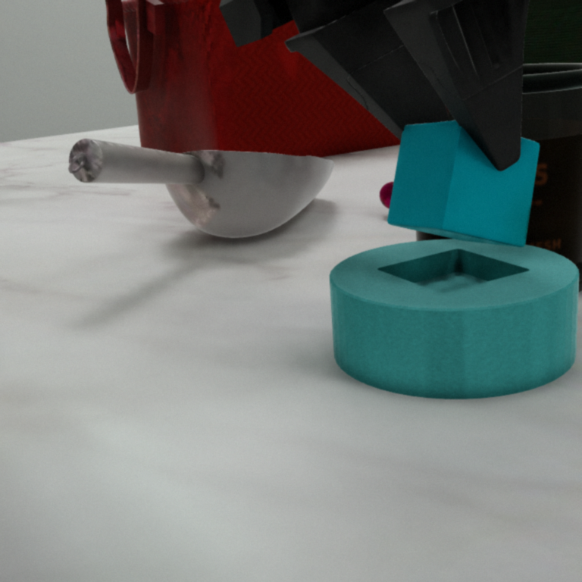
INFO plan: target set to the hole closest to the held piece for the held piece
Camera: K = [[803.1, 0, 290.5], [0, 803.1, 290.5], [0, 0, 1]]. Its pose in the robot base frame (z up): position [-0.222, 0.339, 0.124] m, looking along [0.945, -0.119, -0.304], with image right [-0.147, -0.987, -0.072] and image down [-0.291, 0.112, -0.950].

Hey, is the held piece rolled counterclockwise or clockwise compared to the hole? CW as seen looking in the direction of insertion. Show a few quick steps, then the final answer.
Across its bottom, its midline runs from (410, 226) to (492, 244)
Matched to the hole, that would run from (412, 226) to (490, 244)
So it's rolled about 4° clockwise
Answer: Clockwise
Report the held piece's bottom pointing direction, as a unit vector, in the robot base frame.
[-0.21, 0.29, -0.94]
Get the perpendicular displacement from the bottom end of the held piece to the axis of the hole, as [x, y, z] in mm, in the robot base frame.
[0.4, 0.9, 0.0]
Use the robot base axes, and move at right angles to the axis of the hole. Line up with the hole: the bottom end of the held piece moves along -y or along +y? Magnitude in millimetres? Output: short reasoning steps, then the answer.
Move right ≈ -1.0 mm, along [-0.33, -0.95, 0.00]
Move farther from the camera ≈ 0.1 mm, along [0.95, -0.33, 0.00]
y: -1.0 × -0.95 + 0.1 × -0.33 = 0.9 mm
Answer: +y, 0.9 mm
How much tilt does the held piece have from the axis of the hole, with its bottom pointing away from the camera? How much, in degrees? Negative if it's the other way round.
-17
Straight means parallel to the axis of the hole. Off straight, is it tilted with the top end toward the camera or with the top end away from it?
Top away
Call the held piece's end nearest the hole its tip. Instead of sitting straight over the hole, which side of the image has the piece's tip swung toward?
Left
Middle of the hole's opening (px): (450, 268)
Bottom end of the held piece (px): (452, 235)
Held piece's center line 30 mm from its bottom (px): (468, 158)
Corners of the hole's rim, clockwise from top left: (373, 268), (458, 248), (532, 270), (441, 293)
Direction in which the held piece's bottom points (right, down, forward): [-0.19, 0.98, 0.05]
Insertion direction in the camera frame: [0.07, 0.95, 0.30]
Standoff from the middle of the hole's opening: 13.3 mm
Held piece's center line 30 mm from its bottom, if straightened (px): (451, 157)
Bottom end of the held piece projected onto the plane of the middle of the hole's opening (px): (452, 268)
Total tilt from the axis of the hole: 21°
